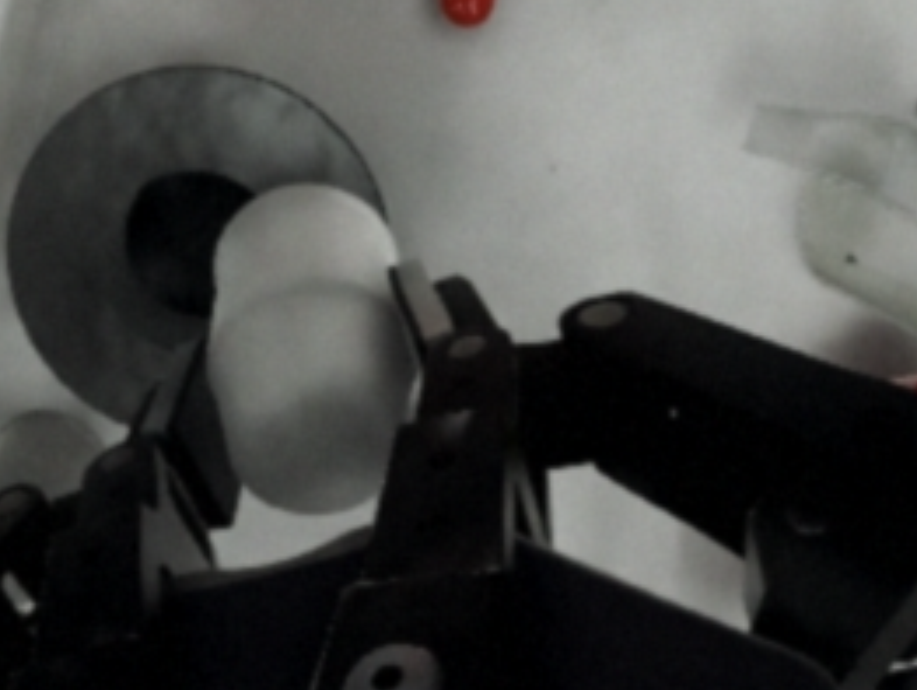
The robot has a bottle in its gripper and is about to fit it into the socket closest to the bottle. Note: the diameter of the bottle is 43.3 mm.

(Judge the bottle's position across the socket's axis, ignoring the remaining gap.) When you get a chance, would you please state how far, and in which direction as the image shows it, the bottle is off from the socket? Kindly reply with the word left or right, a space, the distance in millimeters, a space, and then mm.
right 27.3 mm
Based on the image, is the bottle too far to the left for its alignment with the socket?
No
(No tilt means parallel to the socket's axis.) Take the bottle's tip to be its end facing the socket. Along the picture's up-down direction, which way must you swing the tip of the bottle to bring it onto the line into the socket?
Downward
